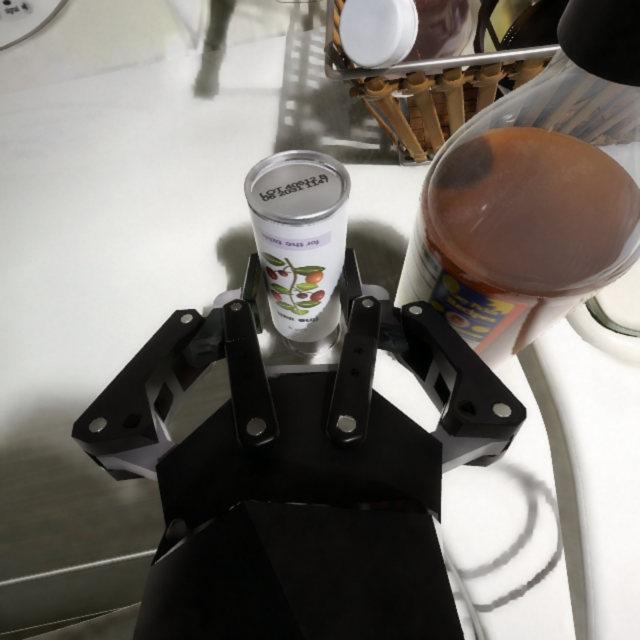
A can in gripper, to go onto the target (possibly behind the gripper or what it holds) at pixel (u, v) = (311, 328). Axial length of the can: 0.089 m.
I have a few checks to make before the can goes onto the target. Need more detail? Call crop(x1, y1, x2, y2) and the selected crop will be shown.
crop(190, 130, 450, 390)
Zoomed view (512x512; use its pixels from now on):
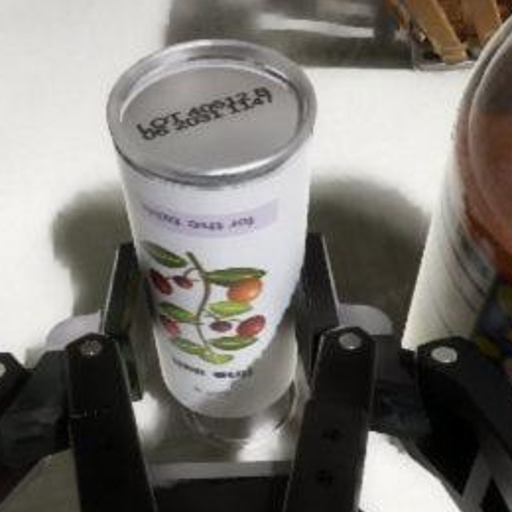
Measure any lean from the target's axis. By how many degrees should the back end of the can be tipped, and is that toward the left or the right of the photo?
6°, toward the left.
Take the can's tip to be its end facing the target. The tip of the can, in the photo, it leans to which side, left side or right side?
left
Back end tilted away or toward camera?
away
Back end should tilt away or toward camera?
toward
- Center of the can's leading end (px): (228, 359)
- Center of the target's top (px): (238, 391)
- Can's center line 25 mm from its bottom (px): (225, 307)
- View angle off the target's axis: 22°
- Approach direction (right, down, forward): [0.08, 0.39, 0.92]
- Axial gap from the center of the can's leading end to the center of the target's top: 27 mm
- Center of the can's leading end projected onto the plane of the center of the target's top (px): (237, 392)
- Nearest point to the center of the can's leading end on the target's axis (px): (229, 357)
